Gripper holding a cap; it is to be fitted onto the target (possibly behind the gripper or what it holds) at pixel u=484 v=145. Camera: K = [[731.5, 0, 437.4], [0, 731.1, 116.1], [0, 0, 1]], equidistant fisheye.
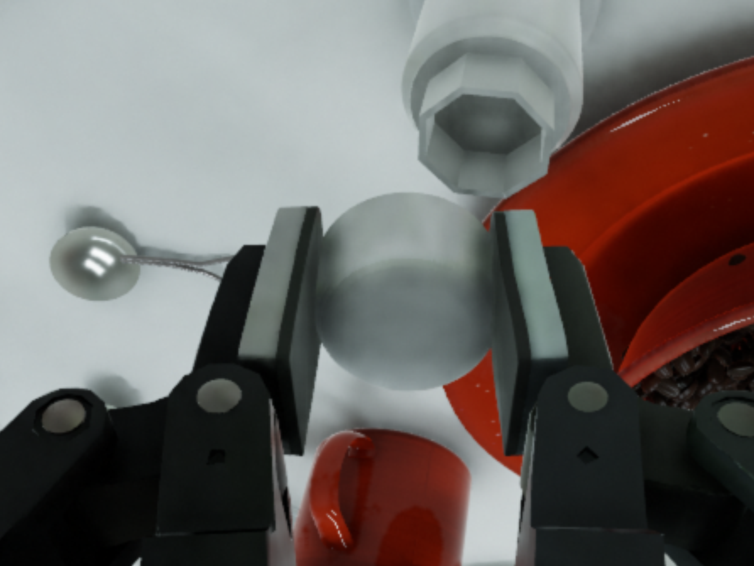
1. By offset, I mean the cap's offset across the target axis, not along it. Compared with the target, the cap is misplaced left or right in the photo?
Left

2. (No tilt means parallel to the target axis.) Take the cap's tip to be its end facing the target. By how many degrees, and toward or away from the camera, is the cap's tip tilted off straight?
14 degrees, away from the camera.

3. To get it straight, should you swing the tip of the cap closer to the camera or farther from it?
closer

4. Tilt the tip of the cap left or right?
Right

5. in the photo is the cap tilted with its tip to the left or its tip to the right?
left

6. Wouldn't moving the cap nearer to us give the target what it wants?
Yes

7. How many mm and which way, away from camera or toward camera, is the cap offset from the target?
14.0 mm away from the camera.

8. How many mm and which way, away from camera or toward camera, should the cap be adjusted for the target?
14.0 mm toward the camera.
